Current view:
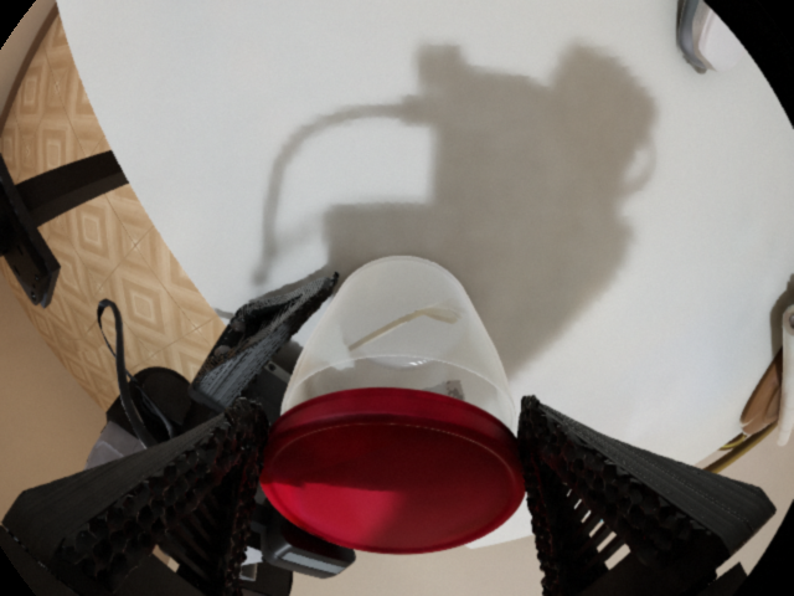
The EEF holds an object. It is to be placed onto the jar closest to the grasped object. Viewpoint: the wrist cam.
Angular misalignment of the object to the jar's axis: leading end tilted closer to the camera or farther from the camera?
Farther
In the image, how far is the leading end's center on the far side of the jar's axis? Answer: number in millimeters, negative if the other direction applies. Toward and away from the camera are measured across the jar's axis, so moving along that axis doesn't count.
8.7
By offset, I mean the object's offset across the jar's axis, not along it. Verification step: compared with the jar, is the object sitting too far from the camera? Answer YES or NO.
YES
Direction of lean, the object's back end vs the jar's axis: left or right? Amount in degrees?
Left, 1 degree
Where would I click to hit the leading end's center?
[391, 485]
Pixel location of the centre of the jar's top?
[397, 441]
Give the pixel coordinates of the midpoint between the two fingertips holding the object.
[390, 420]
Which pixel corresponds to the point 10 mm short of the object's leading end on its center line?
[390, 507]
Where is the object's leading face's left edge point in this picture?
[267, 469]
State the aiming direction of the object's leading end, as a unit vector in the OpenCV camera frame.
[0.05, -0.39, 0.92]
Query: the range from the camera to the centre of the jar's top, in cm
12.7 cm
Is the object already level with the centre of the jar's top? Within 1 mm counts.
No
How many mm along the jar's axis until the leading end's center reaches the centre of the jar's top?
15.0 mm
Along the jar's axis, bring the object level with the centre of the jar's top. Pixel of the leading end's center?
[393, 453]
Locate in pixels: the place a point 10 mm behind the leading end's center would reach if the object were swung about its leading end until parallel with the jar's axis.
[390, 509]
